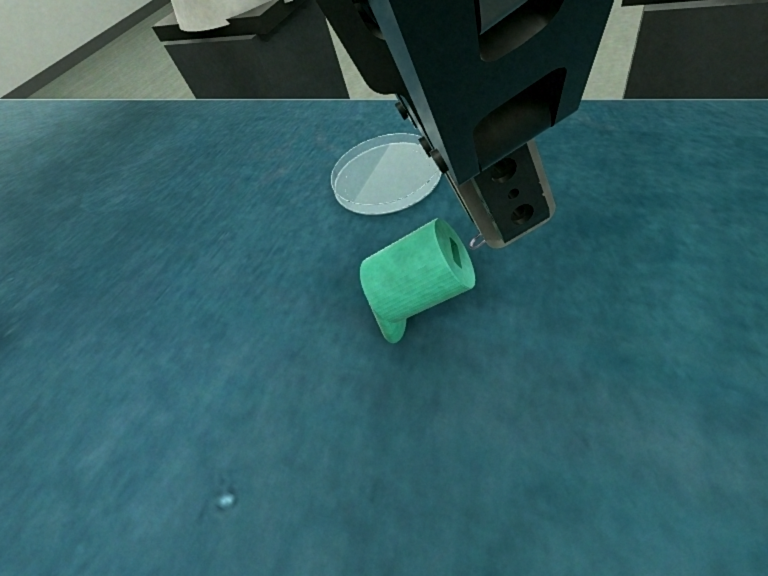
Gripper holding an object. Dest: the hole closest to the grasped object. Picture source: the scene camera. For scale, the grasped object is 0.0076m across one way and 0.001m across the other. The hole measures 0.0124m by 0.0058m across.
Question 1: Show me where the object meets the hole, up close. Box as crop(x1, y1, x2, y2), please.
crop(410, 210, 510, 310)
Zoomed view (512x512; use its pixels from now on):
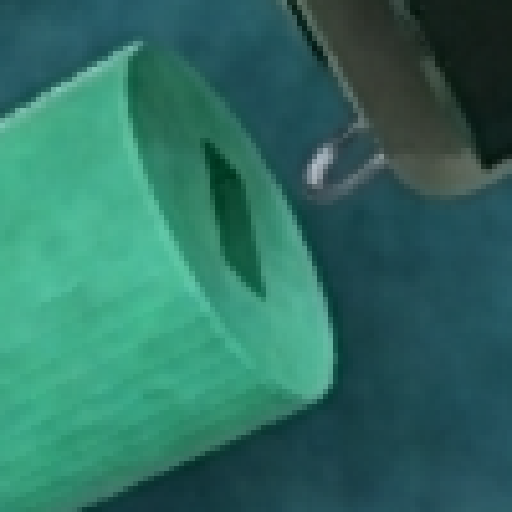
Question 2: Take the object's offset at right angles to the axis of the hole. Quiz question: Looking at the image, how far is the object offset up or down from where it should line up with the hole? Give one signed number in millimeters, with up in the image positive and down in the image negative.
-0.7 mm
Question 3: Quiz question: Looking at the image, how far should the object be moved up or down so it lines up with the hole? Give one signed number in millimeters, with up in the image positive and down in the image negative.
+0.7 mm
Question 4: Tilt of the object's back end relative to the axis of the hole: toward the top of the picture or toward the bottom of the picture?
Up
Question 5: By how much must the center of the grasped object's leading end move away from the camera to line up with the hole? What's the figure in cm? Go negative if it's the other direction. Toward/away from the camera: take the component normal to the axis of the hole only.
+0.46
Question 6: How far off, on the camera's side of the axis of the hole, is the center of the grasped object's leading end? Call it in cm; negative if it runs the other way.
+0.46
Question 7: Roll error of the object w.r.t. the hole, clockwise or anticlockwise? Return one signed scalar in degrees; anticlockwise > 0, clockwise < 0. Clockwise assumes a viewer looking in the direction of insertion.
-21
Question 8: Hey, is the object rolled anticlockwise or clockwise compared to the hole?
Clockwise
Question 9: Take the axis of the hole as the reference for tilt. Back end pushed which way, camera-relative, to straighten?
Toward the camera.
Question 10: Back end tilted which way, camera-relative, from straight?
Away from the camera.
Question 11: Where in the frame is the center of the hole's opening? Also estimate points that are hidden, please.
(233, 218)
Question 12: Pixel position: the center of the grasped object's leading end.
(305, 194)
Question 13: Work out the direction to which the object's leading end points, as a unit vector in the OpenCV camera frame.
[-0.72, 0.60, 0.35]
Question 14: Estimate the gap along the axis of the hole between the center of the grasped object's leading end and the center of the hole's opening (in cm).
0.64
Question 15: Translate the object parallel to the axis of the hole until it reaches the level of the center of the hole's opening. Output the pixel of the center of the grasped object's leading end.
(220, 237)
